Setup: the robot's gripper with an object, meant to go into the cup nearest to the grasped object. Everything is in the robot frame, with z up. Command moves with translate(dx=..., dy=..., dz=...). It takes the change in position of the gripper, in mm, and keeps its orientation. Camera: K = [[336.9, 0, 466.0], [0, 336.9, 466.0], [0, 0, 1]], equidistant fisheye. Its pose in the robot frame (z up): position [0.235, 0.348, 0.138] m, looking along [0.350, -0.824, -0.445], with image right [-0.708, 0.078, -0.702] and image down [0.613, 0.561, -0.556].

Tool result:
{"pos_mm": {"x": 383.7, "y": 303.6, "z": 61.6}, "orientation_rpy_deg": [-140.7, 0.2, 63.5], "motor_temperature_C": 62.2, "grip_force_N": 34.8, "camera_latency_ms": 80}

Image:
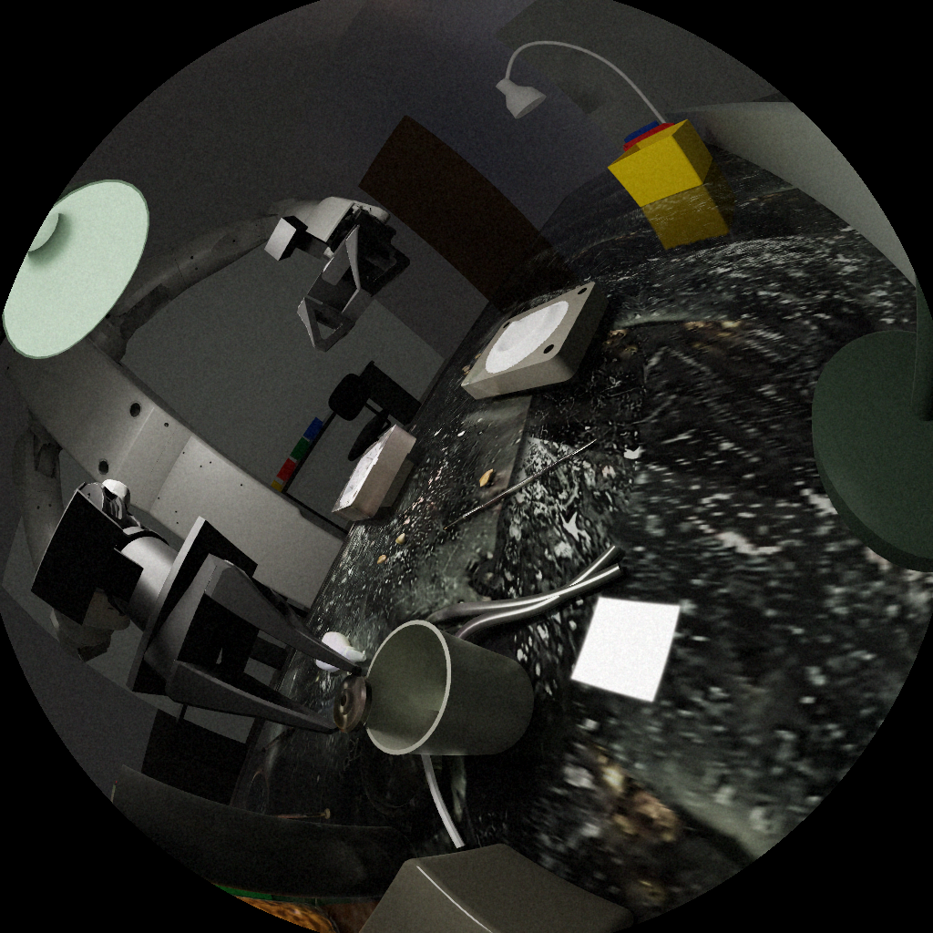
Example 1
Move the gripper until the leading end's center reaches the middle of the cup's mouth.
translate(dx=-34.0, dy=-2.8, dz=-0.5)

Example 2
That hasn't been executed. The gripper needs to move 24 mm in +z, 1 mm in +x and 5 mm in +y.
translate(dx=1.0, dy=5.0, dz=24.0)
